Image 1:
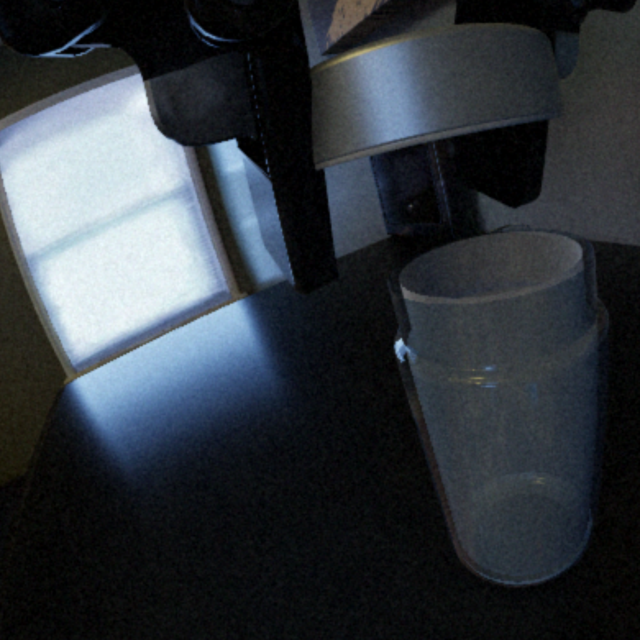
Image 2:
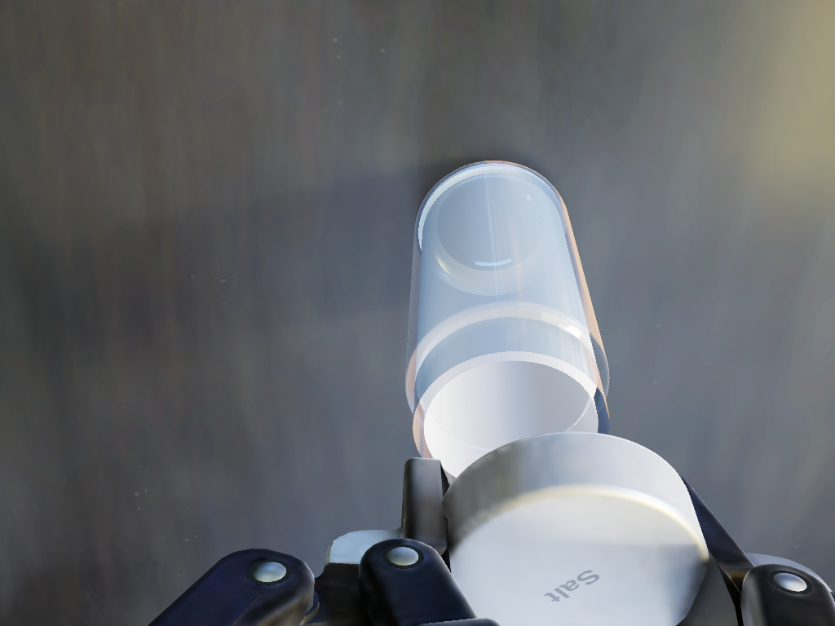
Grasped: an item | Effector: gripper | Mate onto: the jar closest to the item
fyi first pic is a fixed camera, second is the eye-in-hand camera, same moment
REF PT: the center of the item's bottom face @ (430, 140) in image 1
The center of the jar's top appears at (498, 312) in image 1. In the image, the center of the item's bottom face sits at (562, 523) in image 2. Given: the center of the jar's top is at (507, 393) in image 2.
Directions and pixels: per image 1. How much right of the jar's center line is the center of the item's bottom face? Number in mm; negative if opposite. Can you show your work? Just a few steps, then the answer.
Leading end at (430, 140), jar at (498, 312)
Gap along the axis ≈ 34.8 mm
Pushed straight on, it lands at (469, 328)
Its miss has a component of 31.3 px left
Scale that way ≈ 5.18 px/mm
Offset = 31.3 / 5.18 = 6.0 mm
=> -6.0

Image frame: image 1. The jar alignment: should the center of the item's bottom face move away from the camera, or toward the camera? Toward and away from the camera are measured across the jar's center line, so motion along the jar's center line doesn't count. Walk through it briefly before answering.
Image 1: leading end at (430, 140), jar at (498, 312)
Image 2: leading end at (562, 523), jar at (507, 393)
Let g be the gap along the axis, d the offset away from image 1's camera, and s the offset to the right in image 1
s ≈ -6.0 mm
In image 1 it looks 29.2 mm out along the axis: 0.9 g + 0.43 d + 0.02 s = 29.2
In image 2 it looks 7.5 mm across the axis (right is positive): -0.77 d - 0.64 s = 7.5
Solving: g = 34.8 mm, d = -4.8 mm
=> Away

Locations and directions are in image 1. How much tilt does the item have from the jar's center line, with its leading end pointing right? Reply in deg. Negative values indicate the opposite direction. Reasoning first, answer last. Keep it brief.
Leading end at (430, 140)
10 mm back along its center line: (415, 82)
If it were straight, that would be at (416, 82)
The difference has a component of 0.6 px left
At about 6.21 px/mm, that's 0.6 / 6.21 = 0.1 mm
Its tail end leans asin(0.1 / 10) = 1° that way, so its leading end points right
=> 1

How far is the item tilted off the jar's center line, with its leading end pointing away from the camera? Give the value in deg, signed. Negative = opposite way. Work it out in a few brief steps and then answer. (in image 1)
If it were straight, the item would be seen about 90° from end-on
It's seen about 90° from end-on
Its tail end leans 90 - 90 = 0°
=> 0
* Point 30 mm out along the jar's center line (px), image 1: (470, 159)
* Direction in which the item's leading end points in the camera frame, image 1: [0.23, 0.89, 0.38]
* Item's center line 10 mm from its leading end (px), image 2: (569, 569)
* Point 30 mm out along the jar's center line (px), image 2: (517, 499)
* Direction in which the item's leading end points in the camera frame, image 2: [0.02, -0.57, 0.82]
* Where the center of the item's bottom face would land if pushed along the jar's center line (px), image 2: (543, 395)
